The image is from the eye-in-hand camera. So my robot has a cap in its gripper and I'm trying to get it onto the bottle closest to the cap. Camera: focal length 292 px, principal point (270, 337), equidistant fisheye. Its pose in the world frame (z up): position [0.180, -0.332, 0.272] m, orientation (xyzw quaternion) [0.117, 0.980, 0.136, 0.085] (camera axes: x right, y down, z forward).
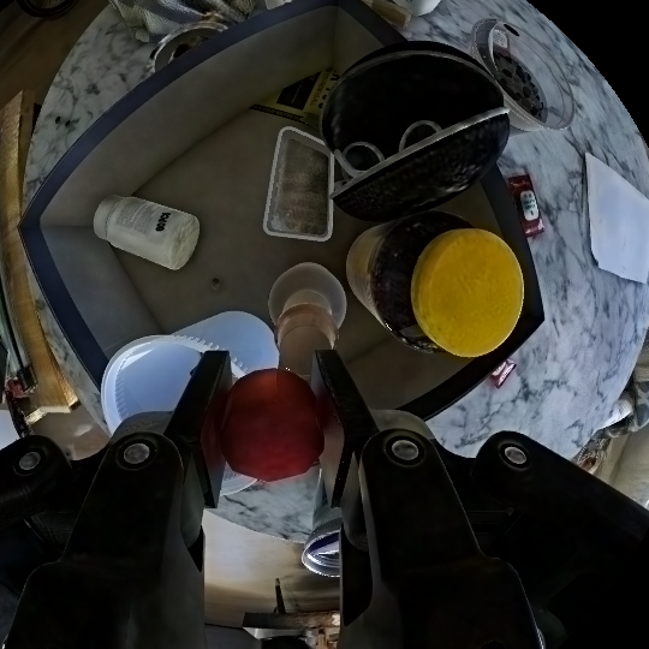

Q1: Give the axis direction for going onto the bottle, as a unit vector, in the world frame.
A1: [0.00, 0.00, -1.00]
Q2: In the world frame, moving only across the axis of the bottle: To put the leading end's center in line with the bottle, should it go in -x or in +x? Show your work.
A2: Move right ≈ 7.1 mm, along [-0.93, 0.38, 0.00]
Move away from the camera ≈ -7.5 mm, along [0.38, 0.93, 0.00]
x: 7.1 × -0.93 + -7.5 × 0.38 = -9.5 mm
Answer: -x
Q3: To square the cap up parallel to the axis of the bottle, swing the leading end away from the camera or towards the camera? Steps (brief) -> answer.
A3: If it were straight, the cap would be seen about 32° from end-on
It's seen about 36° from end-on
Its tail end leans 36 - 32 = 4° away from the camera, so its leading end points towards the camera
Answer: Away
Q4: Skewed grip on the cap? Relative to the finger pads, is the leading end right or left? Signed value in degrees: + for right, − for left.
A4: 0
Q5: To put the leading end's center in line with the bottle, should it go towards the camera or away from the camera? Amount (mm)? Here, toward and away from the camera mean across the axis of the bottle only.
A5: 7.5 mm towards
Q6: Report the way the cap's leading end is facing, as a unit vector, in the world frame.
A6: [0.12, -0.12, -0.99]
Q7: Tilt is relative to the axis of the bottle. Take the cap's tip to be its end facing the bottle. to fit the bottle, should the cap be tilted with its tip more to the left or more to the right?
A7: right
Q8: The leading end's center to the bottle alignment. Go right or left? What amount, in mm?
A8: 7.1 mm right
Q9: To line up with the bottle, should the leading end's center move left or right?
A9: Right
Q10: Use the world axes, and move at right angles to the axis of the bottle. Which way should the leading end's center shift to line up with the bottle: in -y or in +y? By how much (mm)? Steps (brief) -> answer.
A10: Move right ≈ 7.1 mm, along [-0.93, 0.38, 0.00]
Move away from the camera ≈ -7.5 mm, along [0.38, 0.93, 0.00]
y: 7.1 × 0.38 + -7.5 × 0.93 = -4.3 mm
Answer: 4.3 mm -y
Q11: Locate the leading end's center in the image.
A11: (270, 409)
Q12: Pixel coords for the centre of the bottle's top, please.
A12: (305, 351)
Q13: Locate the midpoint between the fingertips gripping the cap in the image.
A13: (269, 381)
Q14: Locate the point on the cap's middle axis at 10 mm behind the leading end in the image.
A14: (271, 434)
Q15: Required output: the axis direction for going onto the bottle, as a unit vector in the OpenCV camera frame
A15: [0.13, -0.29, 0.95]
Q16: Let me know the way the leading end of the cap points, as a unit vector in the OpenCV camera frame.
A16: [-0.01, -0.37, 0.93]
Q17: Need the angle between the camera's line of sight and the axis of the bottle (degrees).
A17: 19
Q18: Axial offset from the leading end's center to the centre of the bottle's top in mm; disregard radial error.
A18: 28.3 mm
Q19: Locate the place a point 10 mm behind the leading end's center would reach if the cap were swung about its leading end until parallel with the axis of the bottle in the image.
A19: (265, 431)
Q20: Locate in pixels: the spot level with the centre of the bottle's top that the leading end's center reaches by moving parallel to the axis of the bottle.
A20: (281, 368)
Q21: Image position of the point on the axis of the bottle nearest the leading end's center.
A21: (302, 389)
